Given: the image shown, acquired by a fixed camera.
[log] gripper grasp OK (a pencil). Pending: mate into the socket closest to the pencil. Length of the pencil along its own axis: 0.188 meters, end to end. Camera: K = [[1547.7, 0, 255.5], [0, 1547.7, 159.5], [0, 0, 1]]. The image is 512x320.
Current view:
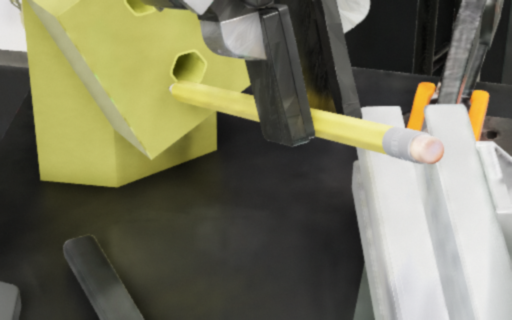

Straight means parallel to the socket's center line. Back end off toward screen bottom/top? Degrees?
Toward screen top, 11°

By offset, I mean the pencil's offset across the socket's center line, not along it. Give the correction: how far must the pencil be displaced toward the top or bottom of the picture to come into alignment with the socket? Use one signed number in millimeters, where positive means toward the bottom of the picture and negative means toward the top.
-5.9 mm

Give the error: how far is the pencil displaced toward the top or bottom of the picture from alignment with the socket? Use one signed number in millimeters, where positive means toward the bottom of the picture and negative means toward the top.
+5.9 mm

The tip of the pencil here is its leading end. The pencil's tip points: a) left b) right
b

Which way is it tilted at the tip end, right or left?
right

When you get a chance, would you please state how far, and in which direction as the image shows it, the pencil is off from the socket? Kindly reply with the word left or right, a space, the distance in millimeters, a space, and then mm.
left 7.6 mm

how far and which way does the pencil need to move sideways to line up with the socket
7.6 mm right
